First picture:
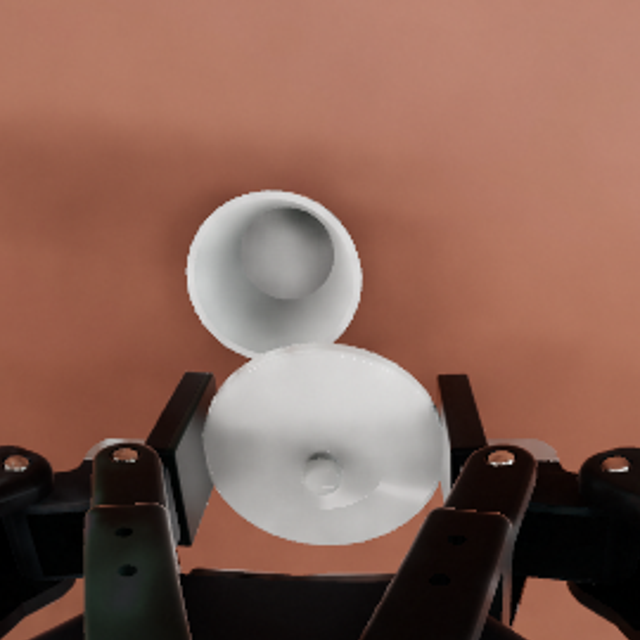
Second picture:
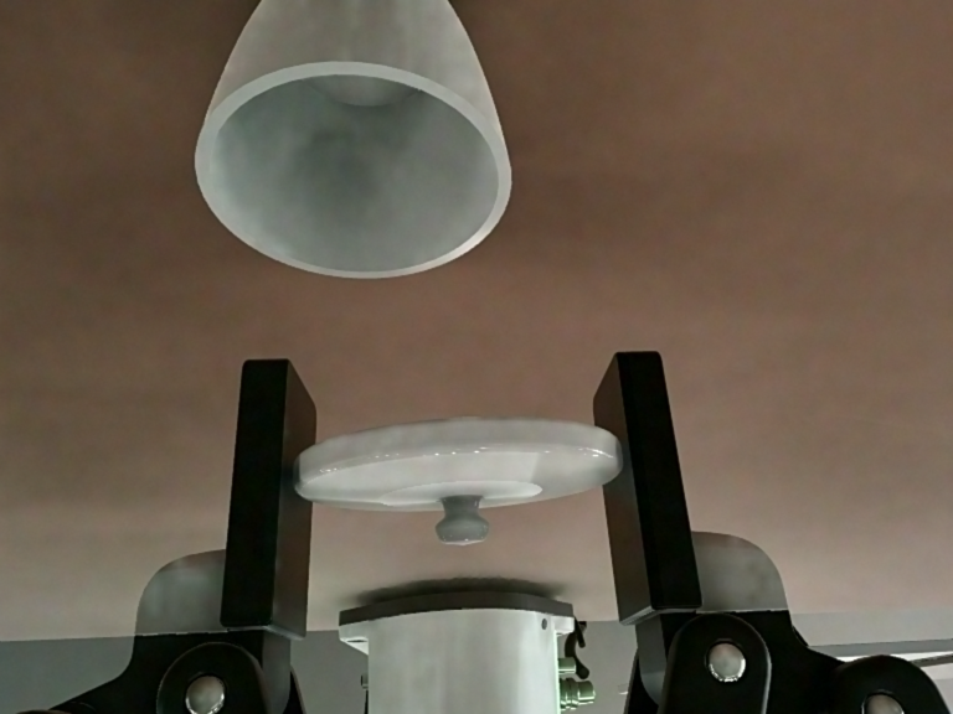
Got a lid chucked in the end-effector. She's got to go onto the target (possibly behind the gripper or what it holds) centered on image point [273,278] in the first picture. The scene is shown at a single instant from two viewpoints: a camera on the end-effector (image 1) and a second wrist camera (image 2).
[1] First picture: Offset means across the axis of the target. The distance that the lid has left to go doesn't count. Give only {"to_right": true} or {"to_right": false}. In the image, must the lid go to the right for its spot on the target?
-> {"to_right": false}
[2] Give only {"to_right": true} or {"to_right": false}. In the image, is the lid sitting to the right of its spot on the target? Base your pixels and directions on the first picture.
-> {"to_right": true}
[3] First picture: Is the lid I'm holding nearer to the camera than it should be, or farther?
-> It's farther than it should be.
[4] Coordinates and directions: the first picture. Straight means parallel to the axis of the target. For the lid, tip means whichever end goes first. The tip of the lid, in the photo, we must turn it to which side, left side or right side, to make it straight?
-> right
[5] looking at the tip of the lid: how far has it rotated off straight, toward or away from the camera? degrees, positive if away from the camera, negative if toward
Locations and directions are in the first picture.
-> -8°
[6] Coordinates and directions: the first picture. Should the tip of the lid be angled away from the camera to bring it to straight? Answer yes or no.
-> yes
